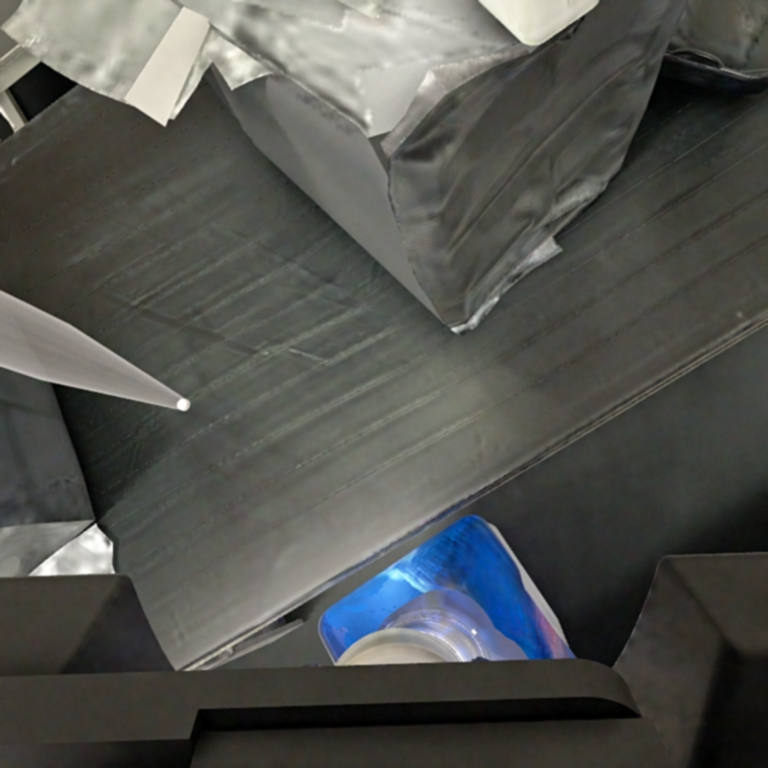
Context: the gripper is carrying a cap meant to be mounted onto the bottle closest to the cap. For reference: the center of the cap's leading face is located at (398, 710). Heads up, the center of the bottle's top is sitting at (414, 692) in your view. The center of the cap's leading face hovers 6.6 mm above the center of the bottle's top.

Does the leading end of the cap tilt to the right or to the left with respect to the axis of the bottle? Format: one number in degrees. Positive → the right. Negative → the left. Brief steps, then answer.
Leading end at (398, 710)
10 mm back along its center line: (399, 720)
If it were straight, that would be at (390, 722)
The difference has a component of 8.1 px to the right
At about 3.98 px/mm, that's 8.1 / 3.98 = 2.0 mm
Its rear end leans asin(2.0 / 10) = 12° that way, so its leading end points to the left
=> -12

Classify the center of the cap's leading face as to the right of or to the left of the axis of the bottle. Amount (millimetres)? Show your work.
Leading end at (398, 710), bottle at (414, 692)
Gap along the axis ≈ 6.6 mm
Pushed straight on, it lands at (403, 703)
Its miss has a component of 10.9 px to the left
Scale that way ≈ 3.61 px/mm
Offset = 10.9 / 3.61 = 3.0 mm
=> 3.0 mm left

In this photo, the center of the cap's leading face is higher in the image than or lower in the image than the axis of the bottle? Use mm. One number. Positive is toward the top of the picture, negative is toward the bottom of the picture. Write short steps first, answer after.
Leading end at (398, 710), bottle at (414, 692)
Gap along the axis ≈ 6.6 mm
Pushed straight on, it lands at (403, 703)
Its miss has a component of 12.0 px toward the bottom of the picture
Scale that way ≈ 4.02 px/mm
Offset = 12.0 / 4.02 = 3.0 mm
=> -3.0
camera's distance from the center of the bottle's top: 18.4 cm
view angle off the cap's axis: 13 degrees
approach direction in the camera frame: [0.22, 0.24, 0.95]
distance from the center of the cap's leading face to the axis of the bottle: 4.3 mm
